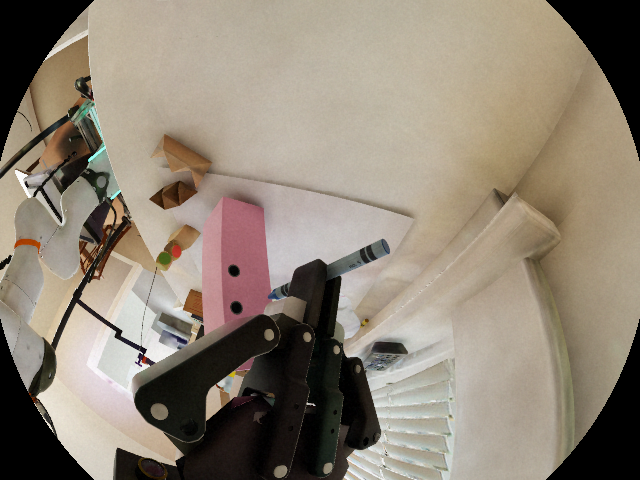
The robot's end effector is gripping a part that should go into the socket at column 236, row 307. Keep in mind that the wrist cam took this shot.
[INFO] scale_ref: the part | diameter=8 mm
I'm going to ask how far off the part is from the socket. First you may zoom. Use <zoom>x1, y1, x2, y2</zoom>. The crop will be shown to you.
<zoom>200, 270, 300, 370</zoom>
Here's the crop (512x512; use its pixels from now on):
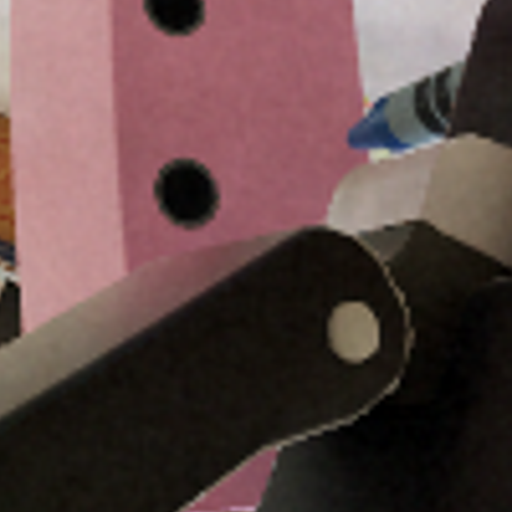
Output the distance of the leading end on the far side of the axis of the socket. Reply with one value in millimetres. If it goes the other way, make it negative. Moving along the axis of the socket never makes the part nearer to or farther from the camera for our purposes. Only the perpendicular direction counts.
12.1
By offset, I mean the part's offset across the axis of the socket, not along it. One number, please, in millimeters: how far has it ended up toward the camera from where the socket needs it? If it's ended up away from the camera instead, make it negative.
-12.1 mm
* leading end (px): (351, 141)
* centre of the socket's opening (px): (187, 193)
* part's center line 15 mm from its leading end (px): (419, 113)
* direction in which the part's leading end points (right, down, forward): [-0.74, 0.41, 0.54]
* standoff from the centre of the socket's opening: 29.3 mm
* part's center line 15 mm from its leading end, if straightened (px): (412, 115)
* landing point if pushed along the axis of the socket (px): (255, 180)
